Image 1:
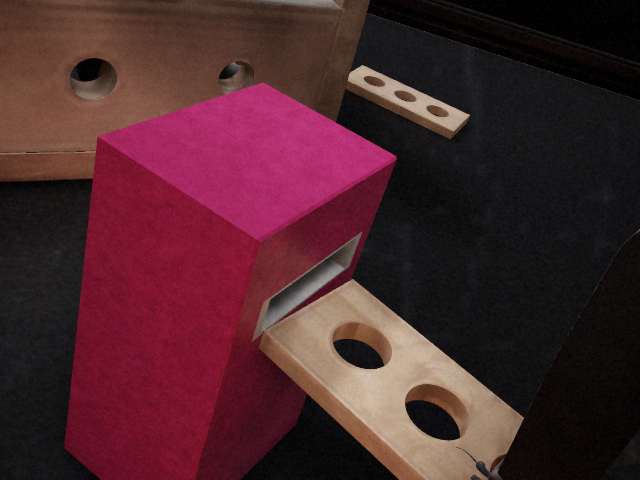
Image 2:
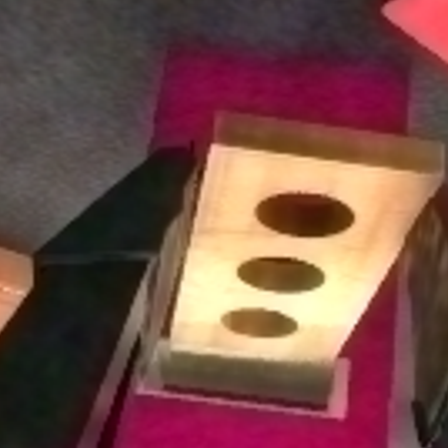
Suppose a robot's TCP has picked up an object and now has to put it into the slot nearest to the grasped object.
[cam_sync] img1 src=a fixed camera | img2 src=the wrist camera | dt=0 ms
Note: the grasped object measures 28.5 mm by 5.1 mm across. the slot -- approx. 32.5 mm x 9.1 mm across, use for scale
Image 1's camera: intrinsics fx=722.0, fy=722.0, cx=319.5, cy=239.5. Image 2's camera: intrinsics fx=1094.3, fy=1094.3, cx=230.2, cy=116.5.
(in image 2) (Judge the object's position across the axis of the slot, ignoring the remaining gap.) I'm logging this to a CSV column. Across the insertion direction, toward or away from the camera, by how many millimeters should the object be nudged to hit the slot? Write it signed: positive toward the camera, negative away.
6

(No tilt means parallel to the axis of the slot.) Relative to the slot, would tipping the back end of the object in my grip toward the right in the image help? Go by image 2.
No

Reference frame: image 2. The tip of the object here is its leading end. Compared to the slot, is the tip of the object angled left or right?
Left.

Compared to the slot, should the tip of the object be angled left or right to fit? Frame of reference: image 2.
Right.

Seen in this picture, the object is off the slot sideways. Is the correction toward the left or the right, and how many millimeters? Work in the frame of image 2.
Toward the left, 2 mm

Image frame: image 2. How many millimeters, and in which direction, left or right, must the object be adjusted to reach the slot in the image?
2 mm, left

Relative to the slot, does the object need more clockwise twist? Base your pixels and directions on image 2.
Yes.

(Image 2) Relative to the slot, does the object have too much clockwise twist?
No.

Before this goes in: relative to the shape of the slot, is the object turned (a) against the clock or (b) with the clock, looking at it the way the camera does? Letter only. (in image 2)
a
